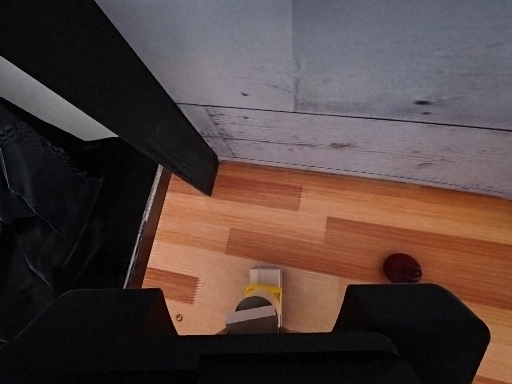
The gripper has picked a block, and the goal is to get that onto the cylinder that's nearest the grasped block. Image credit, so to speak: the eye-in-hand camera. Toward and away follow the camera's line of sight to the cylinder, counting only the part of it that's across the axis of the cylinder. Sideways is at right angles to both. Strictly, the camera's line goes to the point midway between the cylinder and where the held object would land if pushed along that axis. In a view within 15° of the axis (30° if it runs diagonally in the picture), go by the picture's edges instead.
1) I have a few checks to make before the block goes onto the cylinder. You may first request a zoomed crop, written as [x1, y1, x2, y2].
[160, 250, 290, 380]
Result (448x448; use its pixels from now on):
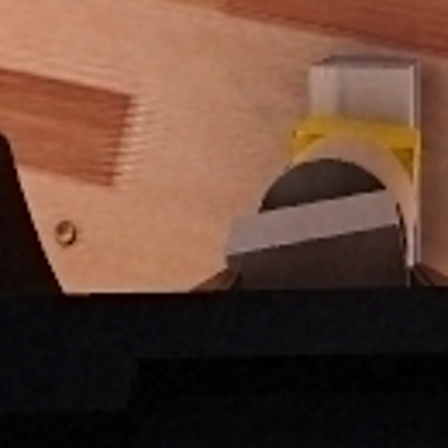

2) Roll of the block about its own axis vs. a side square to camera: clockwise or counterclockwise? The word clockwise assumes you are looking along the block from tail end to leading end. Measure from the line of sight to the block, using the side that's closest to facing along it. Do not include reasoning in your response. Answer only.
counterclockwise

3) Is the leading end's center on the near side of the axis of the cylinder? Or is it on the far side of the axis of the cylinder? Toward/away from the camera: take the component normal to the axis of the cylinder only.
far side

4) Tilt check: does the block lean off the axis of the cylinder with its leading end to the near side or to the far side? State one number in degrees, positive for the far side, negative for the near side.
-4
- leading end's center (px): (325, 284)
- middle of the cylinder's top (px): (329, 241)
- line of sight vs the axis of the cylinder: 17°
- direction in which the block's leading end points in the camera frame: [-0.02, 0.06, 1.00]
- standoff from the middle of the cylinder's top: 8.0 mm
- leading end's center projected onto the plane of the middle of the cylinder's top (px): (331, 270)
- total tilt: 13°
